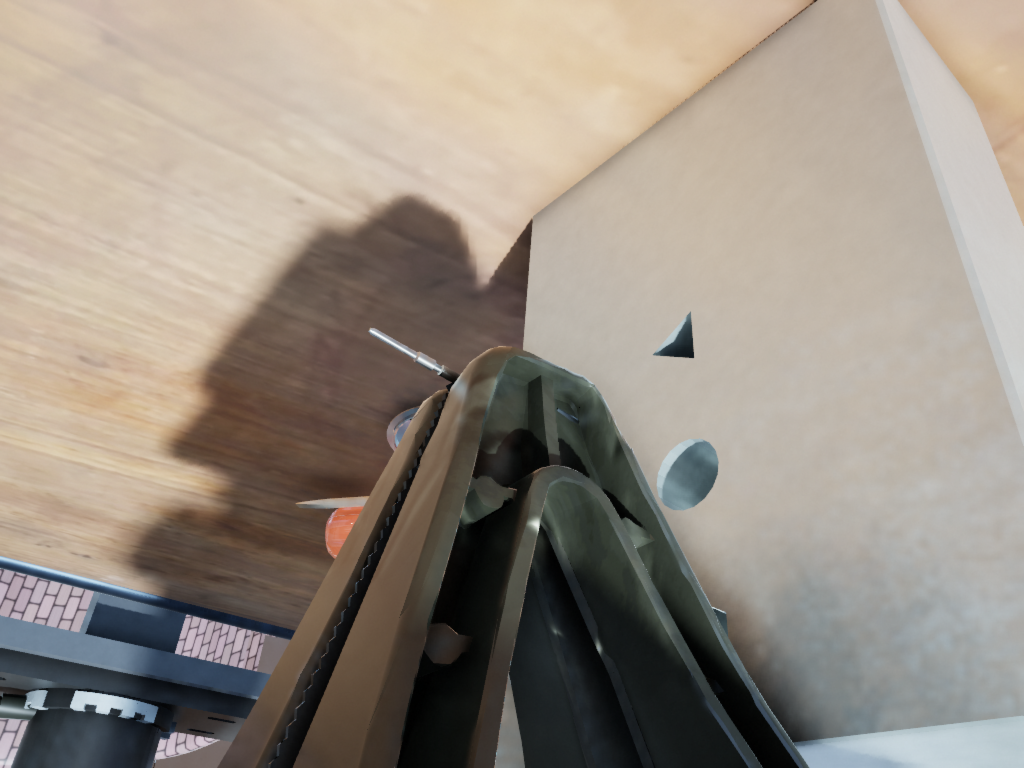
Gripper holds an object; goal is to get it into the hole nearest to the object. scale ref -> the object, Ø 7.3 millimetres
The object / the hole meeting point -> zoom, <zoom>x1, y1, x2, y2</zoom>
<zoom>270, 130, 880, 740</zoom>
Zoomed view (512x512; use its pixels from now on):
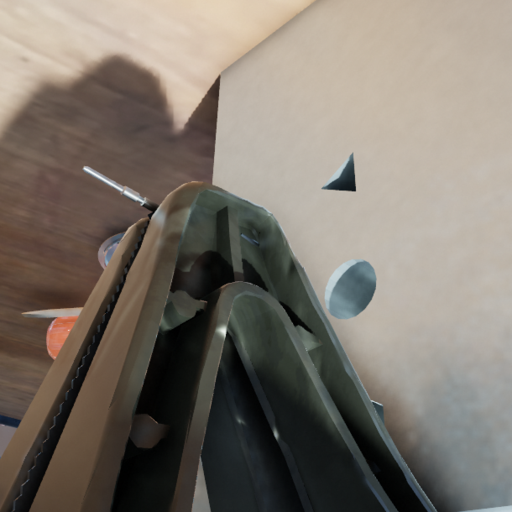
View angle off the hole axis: 45 degrees
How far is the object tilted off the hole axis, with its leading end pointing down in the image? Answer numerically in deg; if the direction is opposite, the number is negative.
+1
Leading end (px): [246, 259]
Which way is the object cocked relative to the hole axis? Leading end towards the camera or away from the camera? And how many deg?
7 degrees towards
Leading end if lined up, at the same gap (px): [242, 226]
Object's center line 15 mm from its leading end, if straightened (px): [150, 207]
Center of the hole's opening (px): [349, 288]
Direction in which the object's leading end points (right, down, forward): [0.78, 0.46, 0.42]
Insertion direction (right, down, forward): [0.74, 0.42, 0.52]
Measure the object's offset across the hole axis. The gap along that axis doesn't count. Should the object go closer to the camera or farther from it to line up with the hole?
Farther
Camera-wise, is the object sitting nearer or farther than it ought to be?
nearer
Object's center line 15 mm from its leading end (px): [146, 203]
